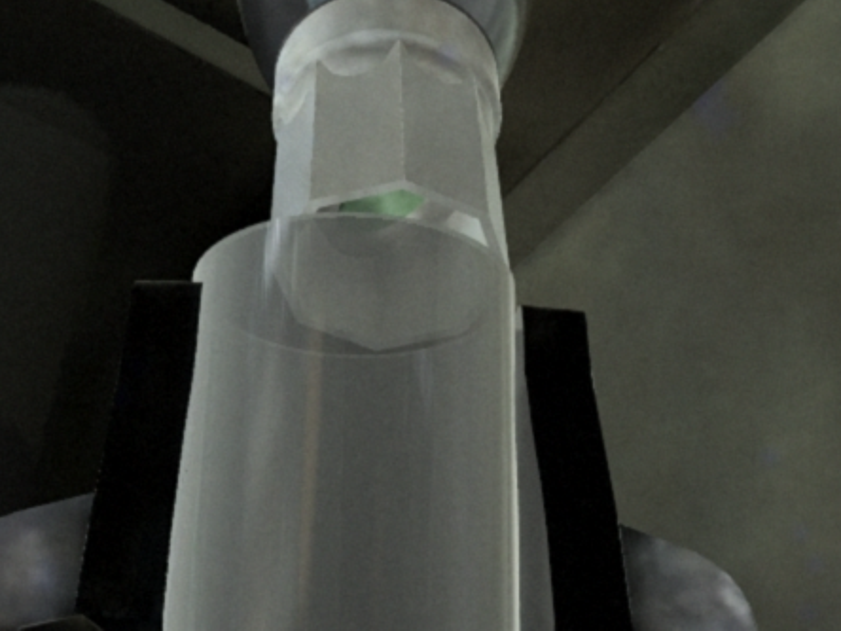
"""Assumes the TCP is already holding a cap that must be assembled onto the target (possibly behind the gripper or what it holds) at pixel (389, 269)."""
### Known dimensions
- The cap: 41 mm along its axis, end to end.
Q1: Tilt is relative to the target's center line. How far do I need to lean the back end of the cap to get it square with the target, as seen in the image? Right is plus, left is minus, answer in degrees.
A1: 1.5°
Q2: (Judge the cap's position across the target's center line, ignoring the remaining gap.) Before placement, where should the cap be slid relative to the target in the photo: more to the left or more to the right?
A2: It should be slid more to the right.
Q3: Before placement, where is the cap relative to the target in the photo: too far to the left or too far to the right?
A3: It's too far to the left.
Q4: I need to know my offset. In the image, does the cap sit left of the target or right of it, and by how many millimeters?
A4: Left of it, 4 mm
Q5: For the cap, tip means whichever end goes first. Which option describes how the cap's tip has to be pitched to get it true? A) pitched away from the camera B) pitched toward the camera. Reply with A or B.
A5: A
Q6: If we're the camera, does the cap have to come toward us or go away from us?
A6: away from us
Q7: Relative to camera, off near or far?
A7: Near
